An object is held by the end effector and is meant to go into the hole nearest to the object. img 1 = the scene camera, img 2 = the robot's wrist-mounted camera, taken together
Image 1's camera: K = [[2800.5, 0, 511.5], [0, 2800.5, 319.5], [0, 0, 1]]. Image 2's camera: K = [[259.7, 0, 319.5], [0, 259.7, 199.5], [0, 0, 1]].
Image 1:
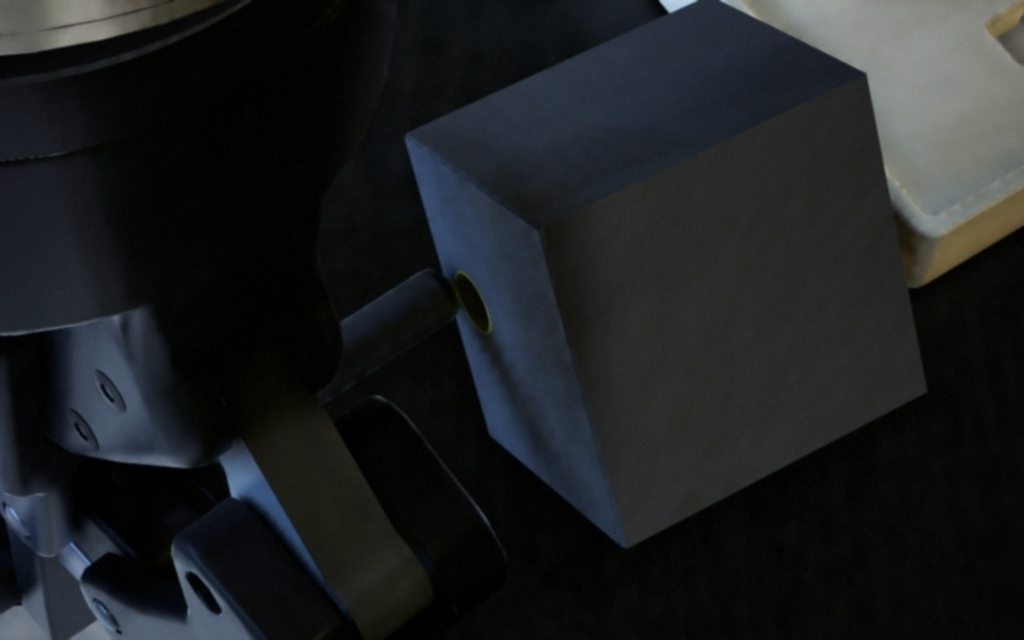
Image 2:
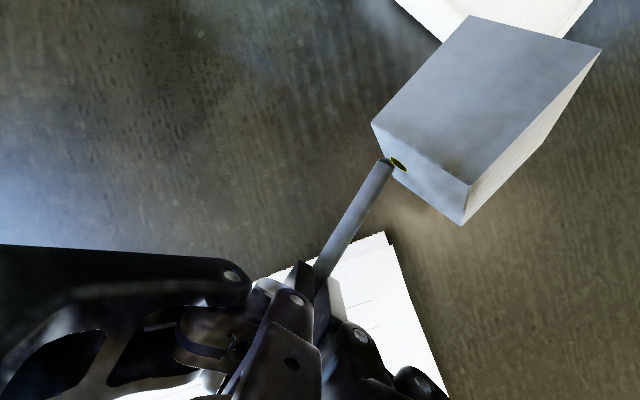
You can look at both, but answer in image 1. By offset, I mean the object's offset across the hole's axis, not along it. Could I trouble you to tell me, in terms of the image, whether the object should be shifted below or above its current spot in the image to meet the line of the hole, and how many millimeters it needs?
Below, 3.5 mm
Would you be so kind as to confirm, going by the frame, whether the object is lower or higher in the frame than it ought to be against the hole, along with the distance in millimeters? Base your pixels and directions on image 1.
Higher, 3.5 mm
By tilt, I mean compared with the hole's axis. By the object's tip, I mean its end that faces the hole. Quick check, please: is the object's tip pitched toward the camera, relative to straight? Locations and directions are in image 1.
No
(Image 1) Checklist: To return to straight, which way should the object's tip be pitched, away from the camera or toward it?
The tip should be pitched 10° toward the camera.
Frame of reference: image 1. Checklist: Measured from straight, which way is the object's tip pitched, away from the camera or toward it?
The tip is pitched 10° away from the camera.
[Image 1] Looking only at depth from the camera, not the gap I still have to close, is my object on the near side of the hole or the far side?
It's on the far side.
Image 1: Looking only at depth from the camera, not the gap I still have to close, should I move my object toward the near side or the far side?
Toward the near side.
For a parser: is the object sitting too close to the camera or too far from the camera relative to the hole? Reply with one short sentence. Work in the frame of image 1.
It is too far from the camera.
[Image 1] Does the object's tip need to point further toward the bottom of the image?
Yes
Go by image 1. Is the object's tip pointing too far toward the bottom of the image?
No
